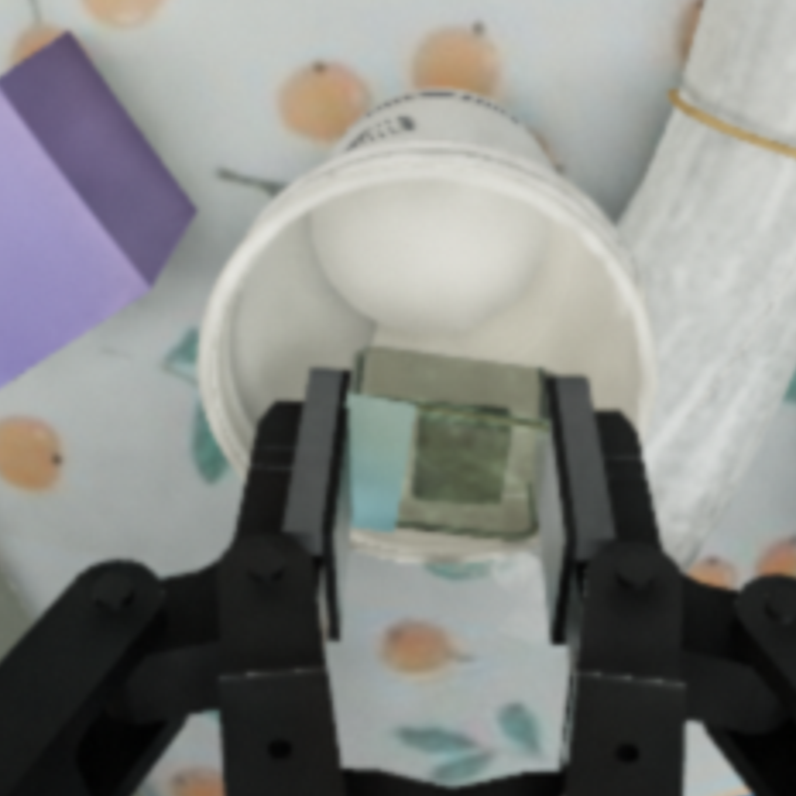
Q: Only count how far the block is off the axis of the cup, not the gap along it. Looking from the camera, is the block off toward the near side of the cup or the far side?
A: Far side
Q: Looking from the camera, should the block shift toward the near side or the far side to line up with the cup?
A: Near side
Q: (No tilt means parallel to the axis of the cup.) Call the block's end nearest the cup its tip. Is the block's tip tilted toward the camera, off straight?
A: Yes.
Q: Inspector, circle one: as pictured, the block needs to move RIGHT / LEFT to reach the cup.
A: Left
